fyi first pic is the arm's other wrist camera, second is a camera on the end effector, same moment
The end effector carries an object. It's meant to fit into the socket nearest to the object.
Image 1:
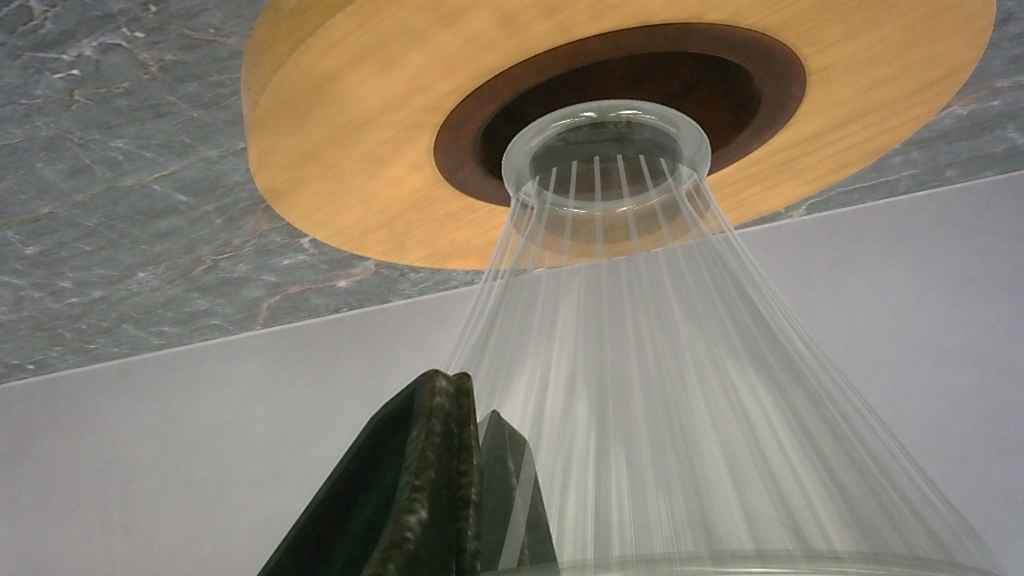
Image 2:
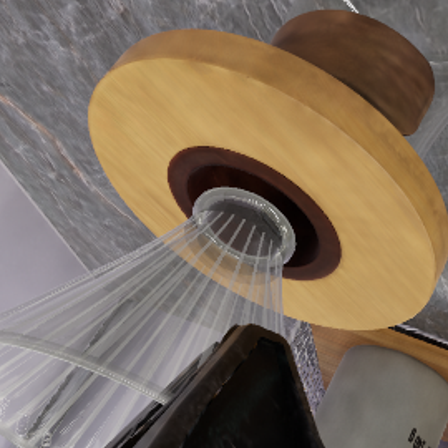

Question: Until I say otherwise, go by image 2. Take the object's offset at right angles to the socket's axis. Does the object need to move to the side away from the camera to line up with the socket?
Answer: Yes
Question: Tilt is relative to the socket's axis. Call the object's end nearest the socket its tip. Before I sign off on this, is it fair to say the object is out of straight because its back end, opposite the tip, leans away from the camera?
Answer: No
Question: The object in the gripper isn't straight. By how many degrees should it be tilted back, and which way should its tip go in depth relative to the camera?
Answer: 9°, tip toward the camera
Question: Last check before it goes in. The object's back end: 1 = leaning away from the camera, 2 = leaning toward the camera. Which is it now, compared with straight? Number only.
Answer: 2
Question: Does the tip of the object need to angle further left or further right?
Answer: Further right
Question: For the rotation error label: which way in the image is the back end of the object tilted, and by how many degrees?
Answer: Right, 3°
